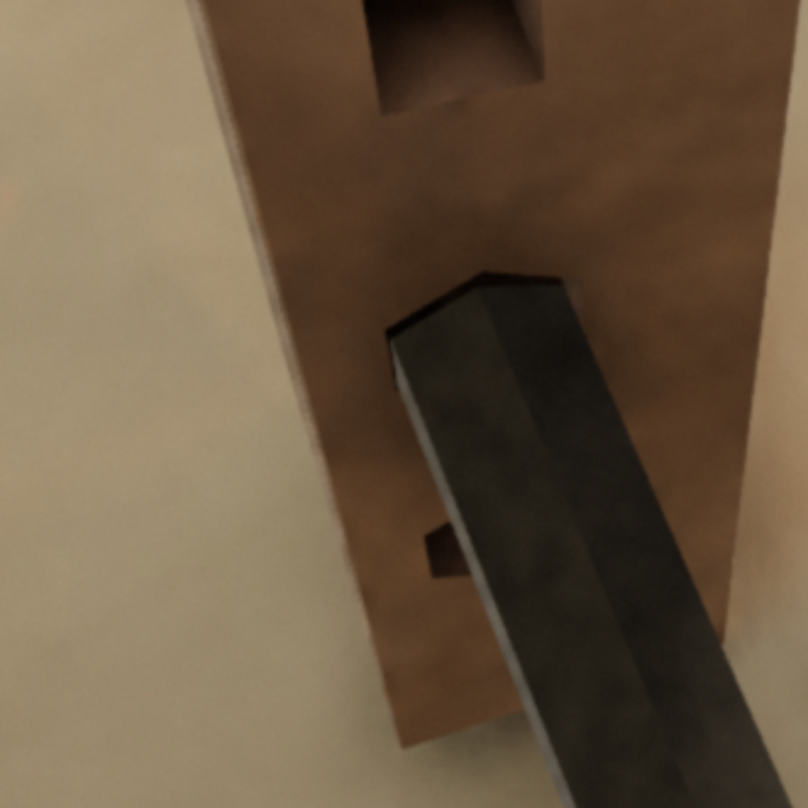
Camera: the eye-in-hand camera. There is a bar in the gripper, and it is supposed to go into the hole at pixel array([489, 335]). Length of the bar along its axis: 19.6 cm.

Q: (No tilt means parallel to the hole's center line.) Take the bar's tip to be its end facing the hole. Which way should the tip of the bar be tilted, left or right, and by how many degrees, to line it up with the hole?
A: Right, 3 degrees
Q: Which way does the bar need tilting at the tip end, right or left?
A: Right
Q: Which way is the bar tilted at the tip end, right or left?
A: Left
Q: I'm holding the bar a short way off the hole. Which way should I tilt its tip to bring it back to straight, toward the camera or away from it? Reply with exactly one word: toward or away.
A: away
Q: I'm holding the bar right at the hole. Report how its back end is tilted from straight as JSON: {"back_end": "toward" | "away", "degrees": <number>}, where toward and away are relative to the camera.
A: {"back_end": "away", "degrees": 7}
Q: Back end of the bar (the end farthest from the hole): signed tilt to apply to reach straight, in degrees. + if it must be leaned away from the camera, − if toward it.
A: -7°
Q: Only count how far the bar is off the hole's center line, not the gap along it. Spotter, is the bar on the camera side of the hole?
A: Yes
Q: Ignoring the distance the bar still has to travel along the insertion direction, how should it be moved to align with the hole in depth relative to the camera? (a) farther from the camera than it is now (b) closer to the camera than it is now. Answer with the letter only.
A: a
